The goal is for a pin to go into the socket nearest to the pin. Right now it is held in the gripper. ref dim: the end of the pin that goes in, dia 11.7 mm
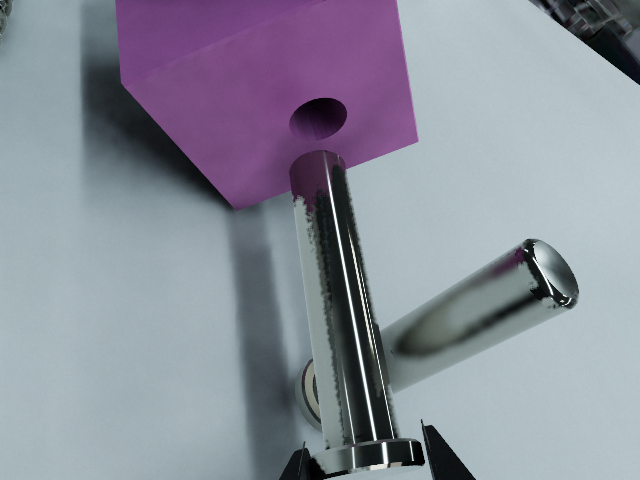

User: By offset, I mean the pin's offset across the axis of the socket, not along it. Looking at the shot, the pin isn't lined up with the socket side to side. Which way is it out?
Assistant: Left
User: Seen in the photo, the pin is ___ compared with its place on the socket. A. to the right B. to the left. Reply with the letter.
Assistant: B
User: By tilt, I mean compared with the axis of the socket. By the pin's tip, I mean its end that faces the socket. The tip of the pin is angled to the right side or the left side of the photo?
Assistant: It is angled to the right side.
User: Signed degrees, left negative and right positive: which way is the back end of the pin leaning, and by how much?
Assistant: -6°
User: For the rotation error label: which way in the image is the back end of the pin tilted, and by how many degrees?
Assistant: Left, 6°
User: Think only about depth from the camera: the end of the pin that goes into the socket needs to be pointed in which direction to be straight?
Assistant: Toward the camera
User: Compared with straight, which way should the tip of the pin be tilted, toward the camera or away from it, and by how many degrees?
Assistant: Toward the camera, 3°
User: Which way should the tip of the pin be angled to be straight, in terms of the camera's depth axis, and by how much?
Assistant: Toward the camera, 3°
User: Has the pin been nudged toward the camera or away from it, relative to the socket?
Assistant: Away from it
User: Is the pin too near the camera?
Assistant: No
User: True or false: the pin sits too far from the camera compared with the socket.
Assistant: True
